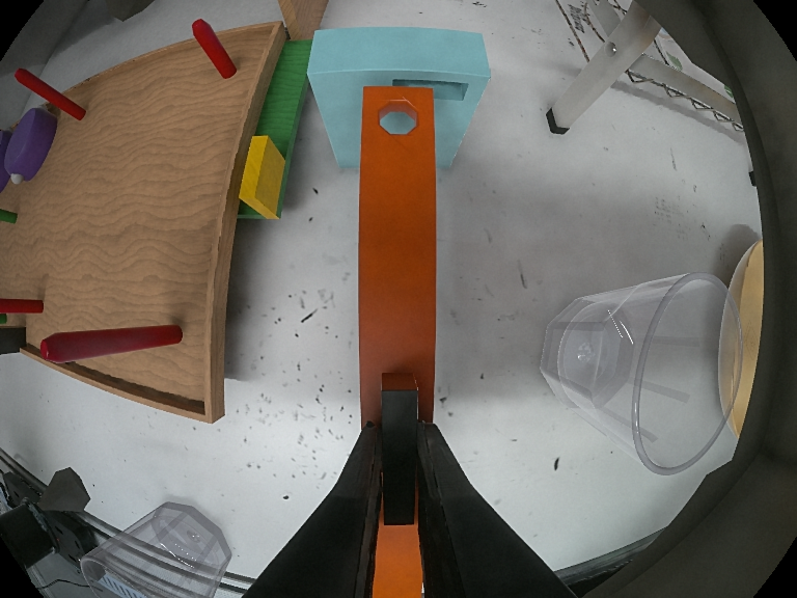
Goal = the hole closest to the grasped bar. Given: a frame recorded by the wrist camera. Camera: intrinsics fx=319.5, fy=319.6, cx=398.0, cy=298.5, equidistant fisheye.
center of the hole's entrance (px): (429, 89)
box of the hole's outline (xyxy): [391, 79, 469, 100]
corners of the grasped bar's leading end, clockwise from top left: (363, 85), (433, 87), (430, 98), (364, 97)
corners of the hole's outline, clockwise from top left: (392, 79), (469, 83), (462, 100), (391, 97)
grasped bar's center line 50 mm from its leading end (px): (397, 226)
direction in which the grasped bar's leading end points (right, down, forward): [0.00, -1.00, -0.07]
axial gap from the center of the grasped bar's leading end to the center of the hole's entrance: 3.5 mm
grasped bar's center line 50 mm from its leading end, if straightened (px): (399, 223)
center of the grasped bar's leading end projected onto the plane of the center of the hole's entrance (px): (397, 84)

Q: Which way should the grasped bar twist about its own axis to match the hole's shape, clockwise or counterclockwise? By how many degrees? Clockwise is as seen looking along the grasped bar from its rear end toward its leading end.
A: counterclockwise, 1°

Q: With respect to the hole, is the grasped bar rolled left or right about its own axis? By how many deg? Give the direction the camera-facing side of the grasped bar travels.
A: right, 1°

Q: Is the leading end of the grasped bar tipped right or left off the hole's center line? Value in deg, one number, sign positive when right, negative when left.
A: 1

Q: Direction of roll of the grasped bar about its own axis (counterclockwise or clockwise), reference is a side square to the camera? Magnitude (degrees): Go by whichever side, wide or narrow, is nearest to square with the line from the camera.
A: clockwise, 2°

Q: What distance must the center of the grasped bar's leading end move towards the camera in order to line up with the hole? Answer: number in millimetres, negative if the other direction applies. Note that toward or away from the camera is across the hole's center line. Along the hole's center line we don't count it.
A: -3.6

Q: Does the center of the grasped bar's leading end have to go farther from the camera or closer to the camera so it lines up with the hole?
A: farther

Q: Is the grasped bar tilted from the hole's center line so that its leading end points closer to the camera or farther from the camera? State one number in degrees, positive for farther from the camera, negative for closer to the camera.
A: -5

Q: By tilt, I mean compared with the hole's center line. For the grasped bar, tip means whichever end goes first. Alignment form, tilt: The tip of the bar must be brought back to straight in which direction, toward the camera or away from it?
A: The tip must be brought back 5° away from the camera.
